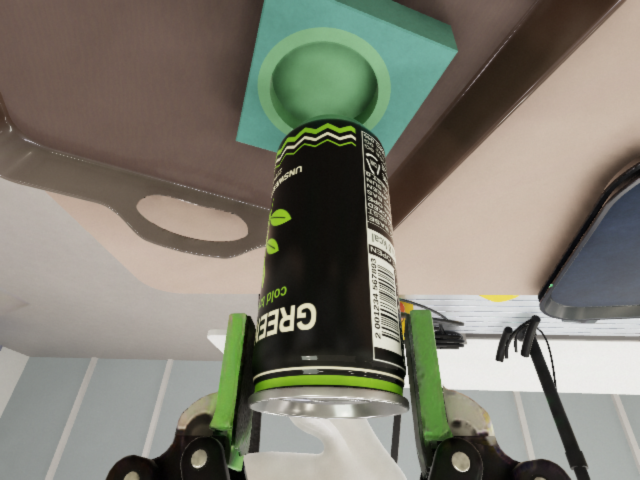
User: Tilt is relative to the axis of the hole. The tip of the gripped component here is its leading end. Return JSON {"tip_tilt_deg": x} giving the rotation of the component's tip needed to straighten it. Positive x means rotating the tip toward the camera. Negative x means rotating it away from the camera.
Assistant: {"tip_tilt_deg": -2}

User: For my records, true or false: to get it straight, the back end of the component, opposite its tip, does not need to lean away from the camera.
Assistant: True

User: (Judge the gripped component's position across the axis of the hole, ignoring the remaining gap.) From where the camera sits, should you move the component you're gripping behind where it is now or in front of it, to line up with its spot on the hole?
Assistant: In front

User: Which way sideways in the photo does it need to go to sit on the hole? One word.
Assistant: left

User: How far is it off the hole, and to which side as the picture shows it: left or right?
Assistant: 4.9 mm to the right

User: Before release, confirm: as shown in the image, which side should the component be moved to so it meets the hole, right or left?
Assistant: Left
